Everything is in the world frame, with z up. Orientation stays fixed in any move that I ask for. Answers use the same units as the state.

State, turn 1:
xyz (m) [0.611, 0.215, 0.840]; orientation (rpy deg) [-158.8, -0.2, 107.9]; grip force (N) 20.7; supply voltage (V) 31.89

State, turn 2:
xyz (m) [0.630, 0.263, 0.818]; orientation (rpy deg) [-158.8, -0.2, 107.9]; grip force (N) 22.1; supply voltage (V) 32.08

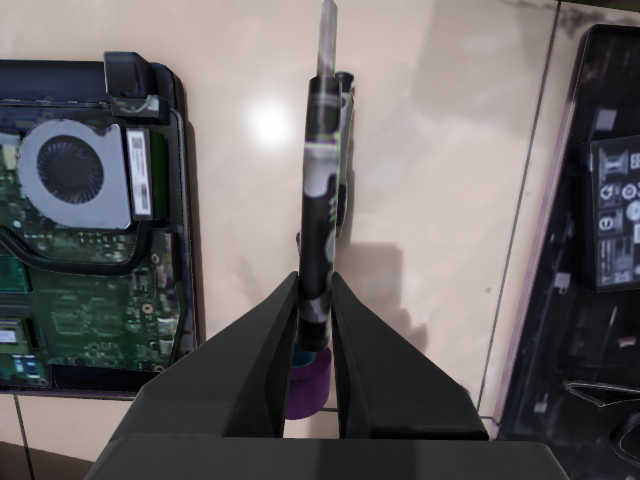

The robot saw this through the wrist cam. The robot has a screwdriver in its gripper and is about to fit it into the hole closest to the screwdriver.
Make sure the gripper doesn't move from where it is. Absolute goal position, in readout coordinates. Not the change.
[0.630, 0.263, 0.818]
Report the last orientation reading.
[-158.8, -0.2, 107.9]
